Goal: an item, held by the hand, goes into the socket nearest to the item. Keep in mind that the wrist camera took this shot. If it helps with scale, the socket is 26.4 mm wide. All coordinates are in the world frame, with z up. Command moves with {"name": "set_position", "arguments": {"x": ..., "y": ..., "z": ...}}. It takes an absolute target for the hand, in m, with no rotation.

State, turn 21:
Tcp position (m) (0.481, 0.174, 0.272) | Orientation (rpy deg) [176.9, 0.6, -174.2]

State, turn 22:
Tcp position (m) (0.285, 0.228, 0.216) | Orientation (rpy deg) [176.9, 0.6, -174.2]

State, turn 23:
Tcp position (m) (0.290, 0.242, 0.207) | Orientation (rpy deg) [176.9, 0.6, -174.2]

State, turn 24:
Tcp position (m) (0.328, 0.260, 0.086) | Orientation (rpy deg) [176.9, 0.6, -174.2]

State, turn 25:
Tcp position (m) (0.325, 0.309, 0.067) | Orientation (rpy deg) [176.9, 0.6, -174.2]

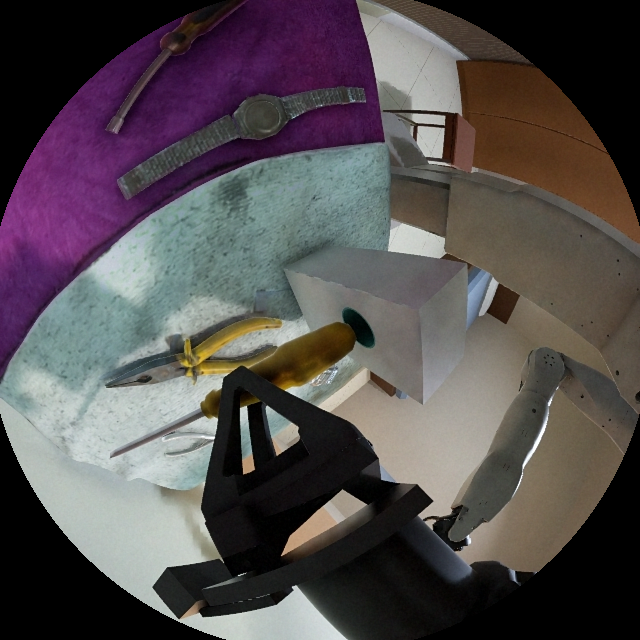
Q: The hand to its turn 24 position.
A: {"name": "set_position", "arguments": {"x": 0.328, "y": 0.260, "z": 0.086}}
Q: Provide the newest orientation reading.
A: [176.9, 0.6, -174.2]
